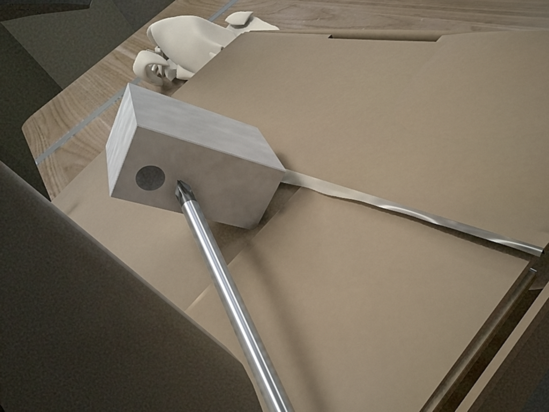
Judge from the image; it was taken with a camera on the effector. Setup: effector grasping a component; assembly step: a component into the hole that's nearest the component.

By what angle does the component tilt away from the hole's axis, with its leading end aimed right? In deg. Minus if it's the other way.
-5

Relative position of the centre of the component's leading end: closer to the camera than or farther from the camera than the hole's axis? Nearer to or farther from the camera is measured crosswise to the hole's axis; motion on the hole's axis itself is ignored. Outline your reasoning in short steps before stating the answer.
Leading end at (178, 181), hole at (150, 178)
Gap along the axis ≈ 2.6 mm
Pushed straight in, it lands at (177, 177)
Its miss has a component of 6.0 px farther from the camera
Scale that way ≈ 2.37 px/mm
Offset = 6.0 / 2.37 = 2.5 mm
Answer: Farther

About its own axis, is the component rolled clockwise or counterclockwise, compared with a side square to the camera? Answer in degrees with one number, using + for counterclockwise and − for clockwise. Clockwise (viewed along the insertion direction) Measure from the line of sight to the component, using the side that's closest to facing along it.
-33

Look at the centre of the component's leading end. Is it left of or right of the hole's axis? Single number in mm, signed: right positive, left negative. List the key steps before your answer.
Leading end at (178, 181), hole at (150, 178)
Gap along the axis ≈ 2.6 mm
Pushed straight in, it lands at (177, 177)
Its miss has a component of 26.3 px right
Scale that way ≈ 2.78 px/mm
Offset = 26.3 / 2.78 = 9.5 mm
Answer: +9.5

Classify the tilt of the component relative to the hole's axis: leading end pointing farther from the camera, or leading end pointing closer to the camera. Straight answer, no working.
Closer

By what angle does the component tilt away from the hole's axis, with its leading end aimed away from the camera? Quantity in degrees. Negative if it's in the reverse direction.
-12

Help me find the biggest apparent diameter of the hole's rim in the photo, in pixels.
30 px

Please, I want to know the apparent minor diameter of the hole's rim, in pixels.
25 px

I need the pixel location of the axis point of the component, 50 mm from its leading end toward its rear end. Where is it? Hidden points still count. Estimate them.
(225, 285)

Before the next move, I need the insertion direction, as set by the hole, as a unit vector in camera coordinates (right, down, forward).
[-0.30, -0.54, 0.79]

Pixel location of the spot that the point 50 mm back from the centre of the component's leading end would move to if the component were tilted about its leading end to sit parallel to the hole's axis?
(205, 268)
